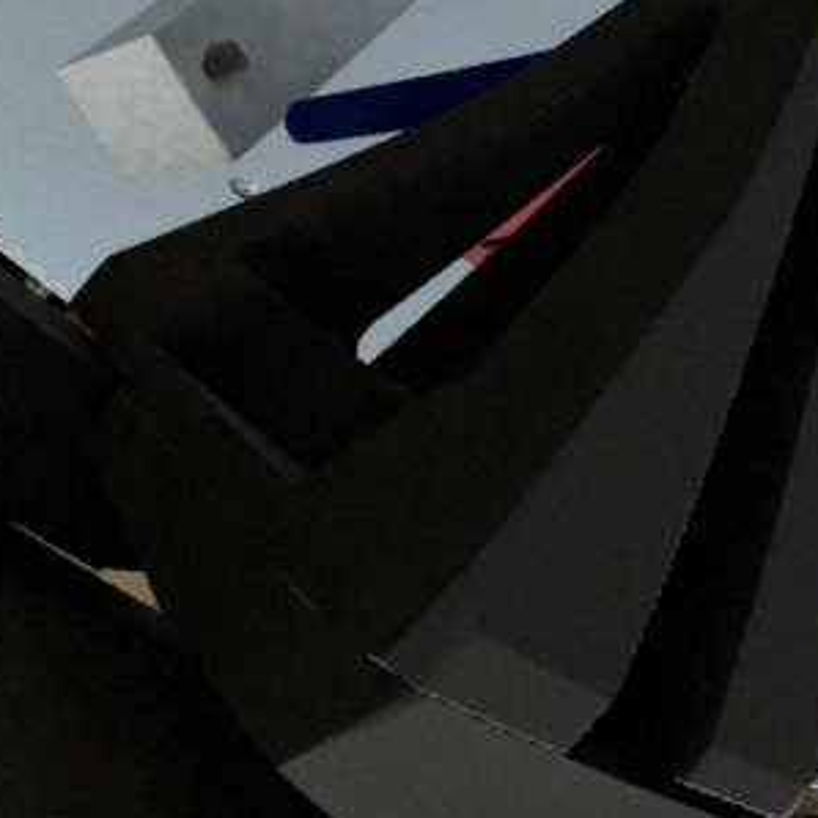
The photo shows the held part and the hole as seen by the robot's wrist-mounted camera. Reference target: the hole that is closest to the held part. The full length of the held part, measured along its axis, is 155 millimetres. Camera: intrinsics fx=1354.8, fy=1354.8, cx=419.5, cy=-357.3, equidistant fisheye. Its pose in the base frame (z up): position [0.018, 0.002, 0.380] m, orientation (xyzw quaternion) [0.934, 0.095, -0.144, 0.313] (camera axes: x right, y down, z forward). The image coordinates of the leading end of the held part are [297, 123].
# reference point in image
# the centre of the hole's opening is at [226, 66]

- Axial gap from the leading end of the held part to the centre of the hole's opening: 7.4 mm
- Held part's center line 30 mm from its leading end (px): [456, 96]
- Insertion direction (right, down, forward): [-0.68, 0.42, 0.60]
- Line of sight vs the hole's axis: 38 degrees
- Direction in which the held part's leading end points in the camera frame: [-0.68, 0.36, 0.64]

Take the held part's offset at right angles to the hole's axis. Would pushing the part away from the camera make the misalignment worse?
Yes

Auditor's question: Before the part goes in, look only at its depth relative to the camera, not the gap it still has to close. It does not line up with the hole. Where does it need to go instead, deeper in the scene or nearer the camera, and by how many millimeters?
Nearer the camera, 2.6 mm

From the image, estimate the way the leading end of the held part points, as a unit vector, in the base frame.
[-0.68, -0.73, -0.06]

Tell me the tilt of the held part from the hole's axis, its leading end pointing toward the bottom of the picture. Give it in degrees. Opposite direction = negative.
-4

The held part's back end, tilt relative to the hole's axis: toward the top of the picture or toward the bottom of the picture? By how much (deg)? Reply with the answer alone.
Down, 4 degrees
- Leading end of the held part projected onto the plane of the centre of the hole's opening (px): [263, 132]

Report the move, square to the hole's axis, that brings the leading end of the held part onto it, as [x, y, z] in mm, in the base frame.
[-7.3, 6.3, -4.2]

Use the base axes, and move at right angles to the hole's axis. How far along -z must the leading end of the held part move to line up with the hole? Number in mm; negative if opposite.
4.2
